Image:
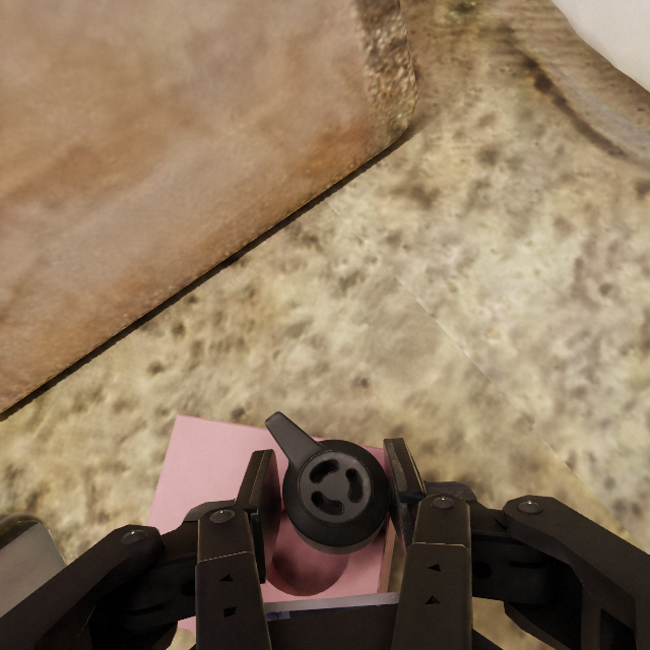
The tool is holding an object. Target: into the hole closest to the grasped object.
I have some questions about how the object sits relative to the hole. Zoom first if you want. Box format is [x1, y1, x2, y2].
[170, 320, 450, 600]
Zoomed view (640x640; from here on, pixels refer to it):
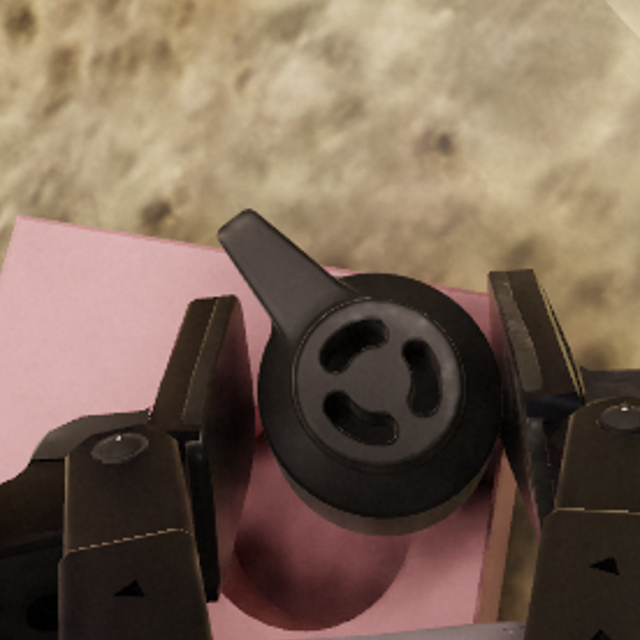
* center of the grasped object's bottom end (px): (381, 421)
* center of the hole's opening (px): (301, 508)
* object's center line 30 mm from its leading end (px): (382, 378)
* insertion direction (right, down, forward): [0.19, 0.36, 0.91]
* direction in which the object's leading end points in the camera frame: [0.01, 0.45, 0.89]
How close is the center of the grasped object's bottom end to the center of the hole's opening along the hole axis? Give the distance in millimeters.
Can't tell exactly when looking along the axis: roughly 0 to 8 mm. A look from the side would help.
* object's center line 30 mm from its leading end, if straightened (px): (339, 402)
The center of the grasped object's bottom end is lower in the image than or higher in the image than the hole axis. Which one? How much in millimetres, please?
higher, 11 mm
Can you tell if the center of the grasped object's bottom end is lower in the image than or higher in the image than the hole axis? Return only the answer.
higher
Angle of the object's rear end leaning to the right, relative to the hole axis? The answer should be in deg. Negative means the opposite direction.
10
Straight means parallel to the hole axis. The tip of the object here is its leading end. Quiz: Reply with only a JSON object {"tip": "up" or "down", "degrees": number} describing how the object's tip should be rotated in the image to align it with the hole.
{"tip": "up", "degrees": 5}
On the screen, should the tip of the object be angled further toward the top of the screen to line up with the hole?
Yes
